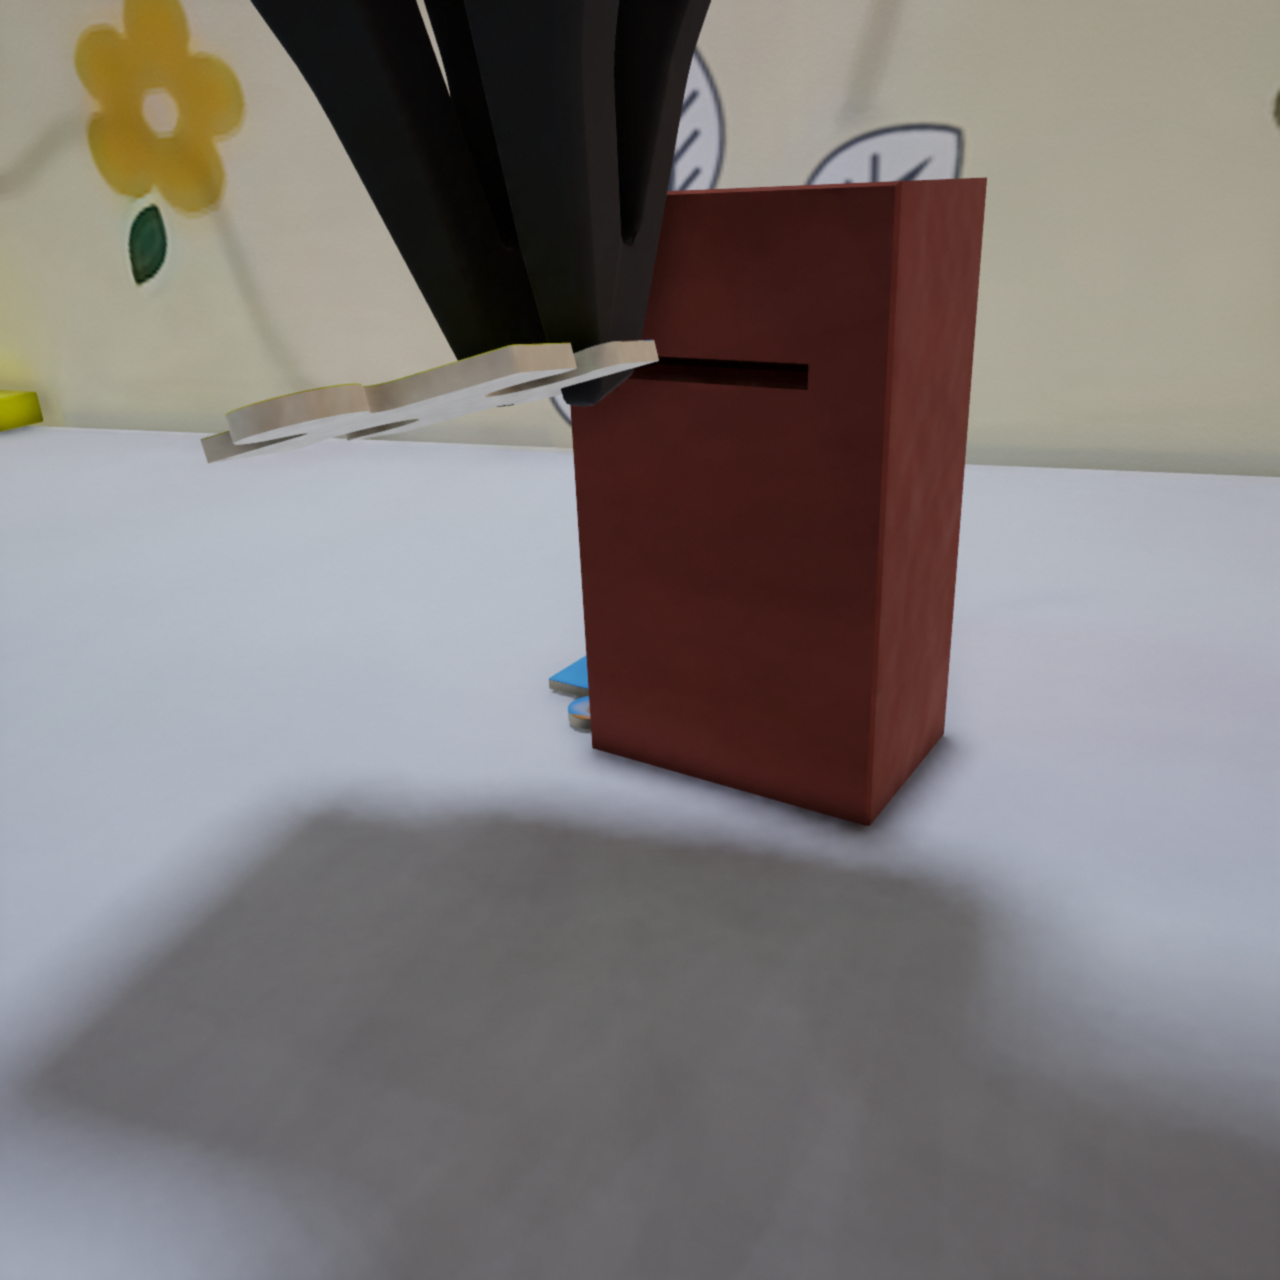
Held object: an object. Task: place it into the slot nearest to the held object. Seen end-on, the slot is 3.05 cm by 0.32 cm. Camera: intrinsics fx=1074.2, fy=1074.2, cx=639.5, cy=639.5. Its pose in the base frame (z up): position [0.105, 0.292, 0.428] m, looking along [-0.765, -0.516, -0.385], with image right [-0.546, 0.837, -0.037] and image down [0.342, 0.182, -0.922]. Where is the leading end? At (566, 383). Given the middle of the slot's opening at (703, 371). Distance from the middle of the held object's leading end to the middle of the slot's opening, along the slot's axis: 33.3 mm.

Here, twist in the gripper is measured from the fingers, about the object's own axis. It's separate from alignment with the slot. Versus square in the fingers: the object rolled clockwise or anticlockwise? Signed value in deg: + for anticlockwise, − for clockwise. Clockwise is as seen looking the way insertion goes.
13
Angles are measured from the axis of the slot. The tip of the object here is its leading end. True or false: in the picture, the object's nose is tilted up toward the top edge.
False
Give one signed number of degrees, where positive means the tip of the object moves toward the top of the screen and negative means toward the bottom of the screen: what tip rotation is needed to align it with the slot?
3
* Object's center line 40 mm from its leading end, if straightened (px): (265, 463)
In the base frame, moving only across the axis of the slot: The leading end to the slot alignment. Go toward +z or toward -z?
-z
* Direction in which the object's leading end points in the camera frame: [0.35, -0.26, 0.90]
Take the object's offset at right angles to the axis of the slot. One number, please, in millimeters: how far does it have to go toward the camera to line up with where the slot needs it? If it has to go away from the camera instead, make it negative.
-3 mm
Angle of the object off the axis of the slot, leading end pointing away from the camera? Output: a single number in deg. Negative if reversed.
14
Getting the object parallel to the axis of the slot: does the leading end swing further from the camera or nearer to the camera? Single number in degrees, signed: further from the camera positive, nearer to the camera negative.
-14
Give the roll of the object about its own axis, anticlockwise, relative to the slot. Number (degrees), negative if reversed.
16
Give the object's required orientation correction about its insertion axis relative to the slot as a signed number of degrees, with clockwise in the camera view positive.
16°
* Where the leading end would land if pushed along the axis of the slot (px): (718, 343)
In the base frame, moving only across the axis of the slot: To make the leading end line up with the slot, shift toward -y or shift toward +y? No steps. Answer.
-y
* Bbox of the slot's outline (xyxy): [609, 354, 808, 390]
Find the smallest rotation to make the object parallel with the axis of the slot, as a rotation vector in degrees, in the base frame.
[0, 7, -12]
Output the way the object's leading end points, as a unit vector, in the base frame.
[-0.97, -0.21, -0.12]
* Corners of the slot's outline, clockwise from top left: (609, 354), (808, 364), (807, 390), (610, 377)
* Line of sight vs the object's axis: 25°
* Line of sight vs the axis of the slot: 31°
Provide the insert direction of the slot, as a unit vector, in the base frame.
[-1.00, 0.00, 0.00]
